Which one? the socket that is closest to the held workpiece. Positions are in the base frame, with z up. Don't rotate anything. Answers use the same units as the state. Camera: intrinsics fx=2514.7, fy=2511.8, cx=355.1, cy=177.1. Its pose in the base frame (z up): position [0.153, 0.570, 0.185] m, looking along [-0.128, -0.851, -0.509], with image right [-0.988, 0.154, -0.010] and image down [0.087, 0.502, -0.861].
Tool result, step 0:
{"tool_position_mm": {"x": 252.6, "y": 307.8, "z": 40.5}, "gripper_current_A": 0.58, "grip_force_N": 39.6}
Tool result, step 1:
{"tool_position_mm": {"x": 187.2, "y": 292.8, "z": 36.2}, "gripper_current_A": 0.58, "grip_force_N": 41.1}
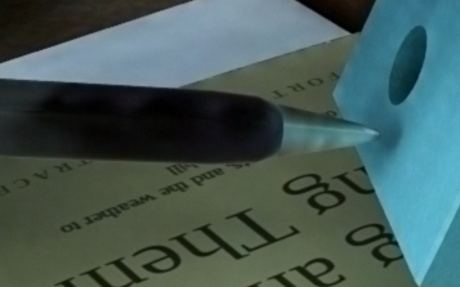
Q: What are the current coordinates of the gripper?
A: {"x": 187.2, "y": 292.8, "z": 36.2}
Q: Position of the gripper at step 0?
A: {"x": 252.6, "y": 307.8, "z": 40.5}
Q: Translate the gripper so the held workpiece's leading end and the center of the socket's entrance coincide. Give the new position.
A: {"x": 181.7, "y": 282.4, "z": 40.9}
